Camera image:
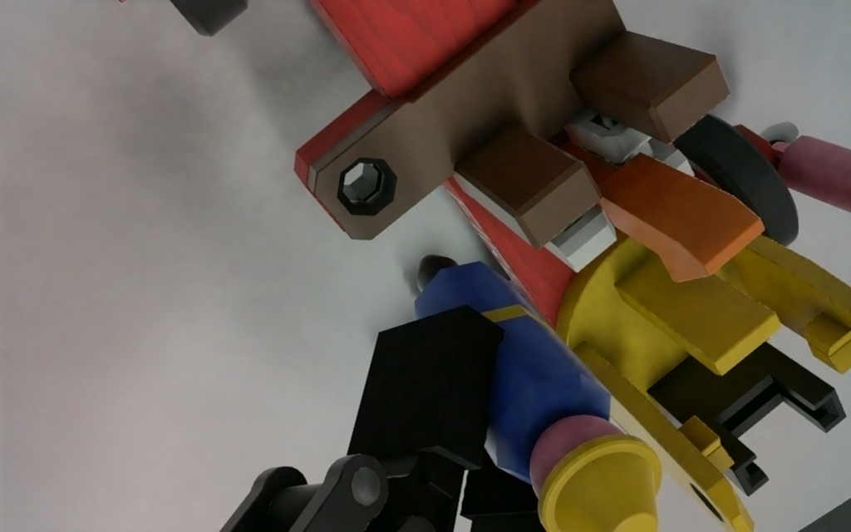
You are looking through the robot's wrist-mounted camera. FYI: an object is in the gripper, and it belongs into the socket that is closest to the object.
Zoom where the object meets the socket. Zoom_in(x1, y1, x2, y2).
zoom_in(300, 140, 500, 340)
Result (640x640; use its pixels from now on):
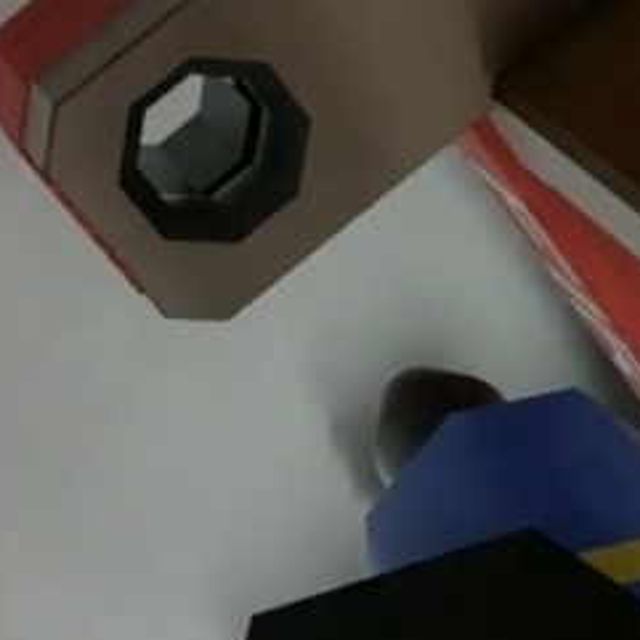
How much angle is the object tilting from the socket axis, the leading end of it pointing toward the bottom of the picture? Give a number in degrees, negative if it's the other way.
-2
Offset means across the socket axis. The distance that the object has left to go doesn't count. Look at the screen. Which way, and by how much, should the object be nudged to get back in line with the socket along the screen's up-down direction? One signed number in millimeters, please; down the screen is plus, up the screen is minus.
-7.3 mm
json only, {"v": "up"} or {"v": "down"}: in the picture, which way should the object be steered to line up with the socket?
{"v": "up"}
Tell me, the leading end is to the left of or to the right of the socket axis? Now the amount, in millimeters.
right, 4.5 mm
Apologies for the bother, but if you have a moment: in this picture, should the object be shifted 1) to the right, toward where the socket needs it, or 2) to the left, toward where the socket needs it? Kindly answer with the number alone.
2
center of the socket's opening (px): (214, 152)
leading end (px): (415, 401)
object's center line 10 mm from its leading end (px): (476, 482)
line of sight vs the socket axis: 25 deg
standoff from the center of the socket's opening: 23.6 mm
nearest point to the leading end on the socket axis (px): (338, 291)
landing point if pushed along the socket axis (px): (285, 252)
